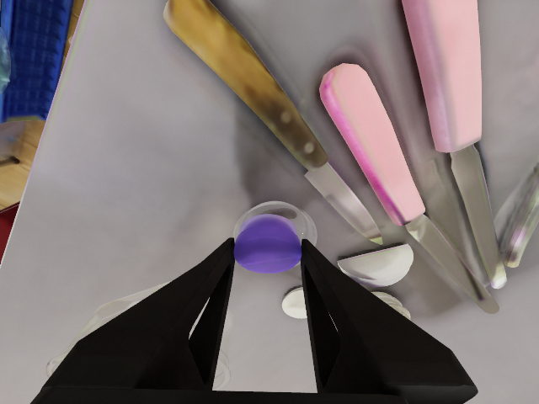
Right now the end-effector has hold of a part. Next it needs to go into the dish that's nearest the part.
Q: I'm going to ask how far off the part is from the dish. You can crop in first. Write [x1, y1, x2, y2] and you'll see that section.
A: [200, 130, 360, 290]
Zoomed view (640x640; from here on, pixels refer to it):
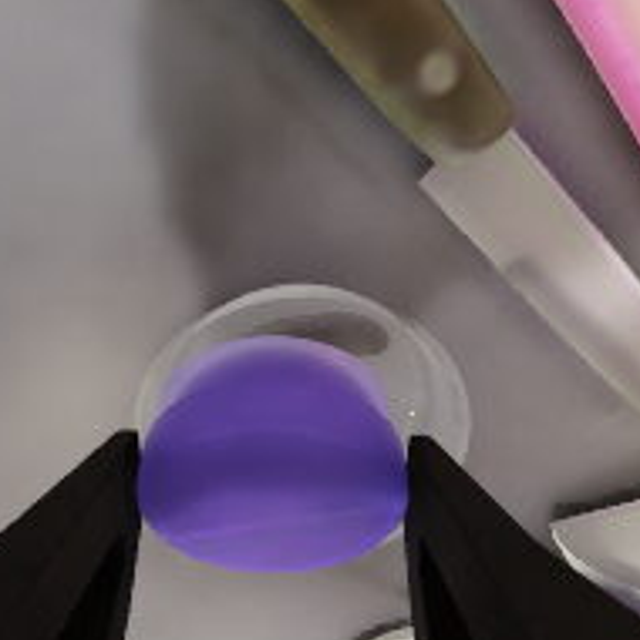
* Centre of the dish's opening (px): (301, 437)
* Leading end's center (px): (274, 412)
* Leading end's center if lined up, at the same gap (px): (303, 460)
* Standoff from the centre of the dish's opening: 6 mm

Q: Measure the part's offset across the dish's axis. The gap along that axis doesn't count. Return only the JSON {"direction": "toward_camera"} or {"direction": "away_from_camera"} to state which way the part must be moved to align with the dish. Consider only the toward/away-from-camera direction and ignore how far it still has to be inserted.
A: {"direction": "away_from_camera"}

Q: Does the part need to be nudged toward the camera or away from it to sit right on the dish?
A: Away from it

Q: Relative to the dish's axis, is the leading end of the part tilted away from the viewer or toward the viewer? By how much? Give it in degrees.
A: Toward, 17°

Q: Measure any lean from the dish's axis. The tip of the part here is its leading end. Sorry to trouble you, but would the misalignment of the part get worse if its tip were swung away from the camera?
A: No
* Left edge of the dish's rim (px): (142, 442)
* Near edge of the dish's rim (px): (297, 295)

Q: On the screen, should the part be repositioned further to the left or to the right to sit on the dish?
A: It should be repositioned further to the right.

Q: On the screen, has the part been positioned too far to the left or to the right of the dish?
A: It has been positioned too far to the left.
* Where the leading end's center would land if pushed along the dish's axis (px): (274, 390)
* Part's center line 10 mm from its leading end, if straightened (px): (274, 450)
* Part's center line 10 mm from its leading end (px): (273, 463)
